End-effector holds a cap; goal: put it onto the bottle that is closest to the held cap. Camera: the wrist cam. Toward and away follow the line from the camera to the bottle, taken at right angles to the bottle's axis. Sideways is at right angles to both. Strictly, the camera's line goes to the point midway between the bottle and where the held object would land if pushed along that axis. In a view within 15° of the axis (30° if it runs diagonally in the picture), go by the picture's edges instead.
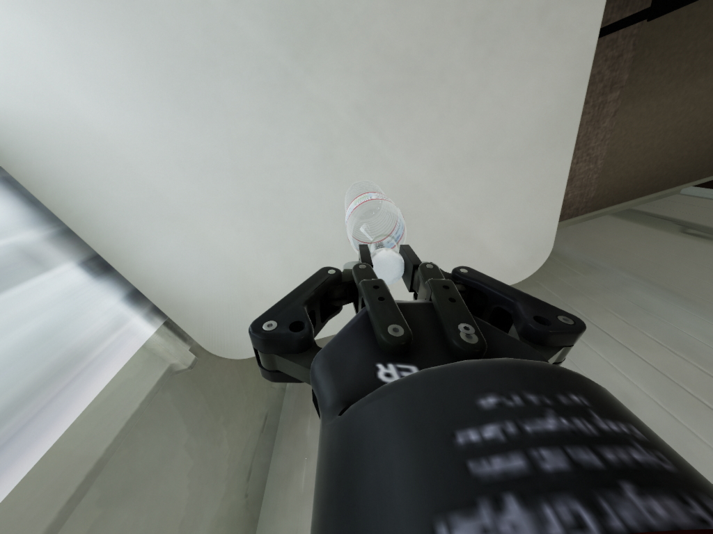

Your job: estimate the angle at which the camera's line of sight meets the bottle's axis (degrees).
30
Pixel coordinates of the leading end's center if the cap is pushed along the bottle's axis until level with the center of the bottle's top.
(380, 255)
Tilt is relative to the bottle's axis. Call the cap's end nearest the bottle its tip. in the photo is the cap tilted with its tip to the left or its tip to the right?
left
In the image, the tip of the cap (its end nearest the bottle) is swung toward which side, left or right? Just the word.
left
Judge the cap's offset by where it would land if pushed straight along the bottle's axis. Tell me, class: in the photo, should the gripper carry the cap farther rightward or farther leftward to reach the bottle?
It should carry it farther rightward.
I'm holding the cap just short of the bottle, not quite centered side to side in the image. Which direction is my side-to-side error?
Leftward.
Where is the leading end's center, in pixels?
(383, 265)
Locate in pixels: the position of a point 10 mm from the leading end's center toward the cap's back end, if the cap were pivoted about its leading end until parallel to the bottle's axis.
(386, 272)
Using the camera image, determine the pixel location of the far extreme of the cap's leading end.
(391, 281)
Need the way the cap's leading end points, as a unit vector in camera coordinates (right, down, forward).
[-0.06, -0.08, 0.99]
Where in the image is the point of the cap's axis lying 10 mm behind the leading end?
(386, 266)
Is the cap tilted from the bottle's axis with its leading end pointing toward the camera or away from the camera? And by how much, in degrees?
25° away
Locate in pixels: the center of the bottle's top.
(385, 253)
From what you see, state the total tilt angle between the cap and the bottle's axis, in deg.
27
